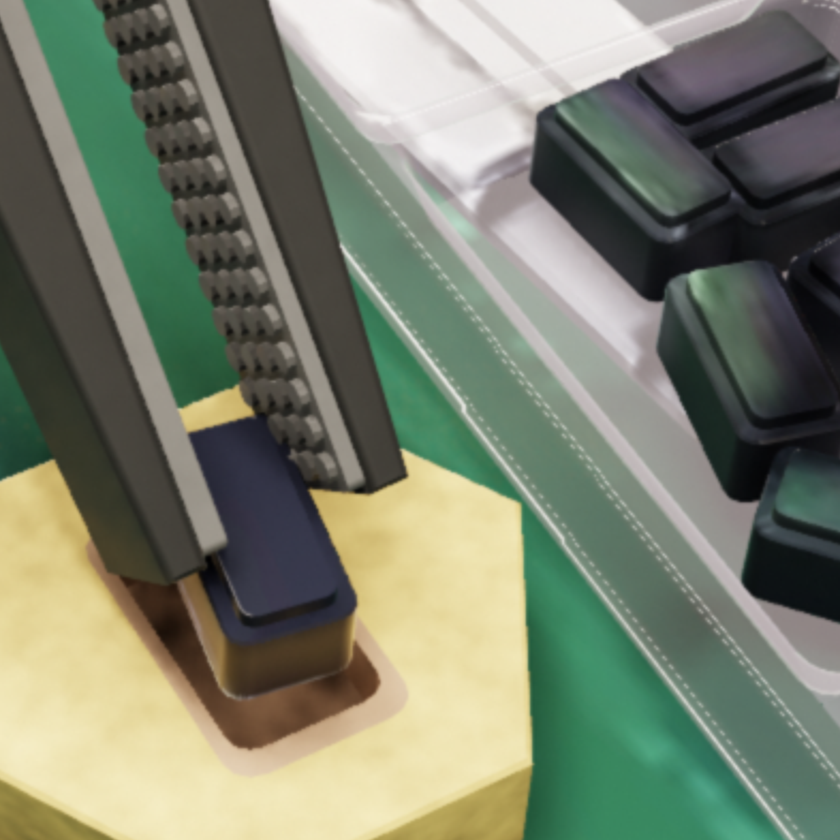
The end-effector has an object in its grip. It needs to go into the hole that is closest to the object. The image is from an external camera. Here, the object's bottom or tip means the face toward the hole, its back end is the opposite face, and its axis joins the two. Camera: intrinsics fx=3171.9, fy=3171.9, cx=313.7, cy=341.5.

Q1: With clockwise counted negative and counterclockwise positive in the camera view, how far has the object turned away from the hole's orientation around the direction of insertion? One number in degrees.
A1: -9°
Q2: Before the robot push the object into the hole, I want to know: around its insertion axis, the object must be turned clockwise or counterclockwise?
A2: Counterclockwise
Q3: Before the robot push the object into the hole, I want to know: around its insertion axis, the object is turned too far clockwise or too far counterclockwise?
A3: Too far clockwise
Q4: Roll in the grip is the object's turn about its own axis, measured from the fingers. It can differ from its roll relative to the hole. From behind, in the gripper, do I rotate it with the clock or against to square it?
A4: against
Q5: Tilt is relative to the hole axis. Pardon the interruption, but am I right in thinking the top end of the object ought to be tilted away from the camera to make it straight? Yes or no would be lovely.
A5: Yes
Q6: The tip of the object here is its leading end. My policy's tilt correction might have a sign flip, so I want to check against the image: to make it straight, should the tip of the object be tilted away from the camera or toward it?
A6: The tip should be tilted toward the camera.
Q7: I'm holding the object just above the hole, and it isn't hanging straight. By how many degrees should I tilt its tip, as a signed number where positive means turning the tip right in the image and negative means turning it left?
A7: 2°
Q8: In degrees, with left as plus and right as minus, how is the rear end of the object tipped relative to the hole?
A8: -2°
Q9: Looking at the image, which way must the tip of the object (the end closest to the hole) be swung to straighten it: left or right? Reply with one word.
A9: right
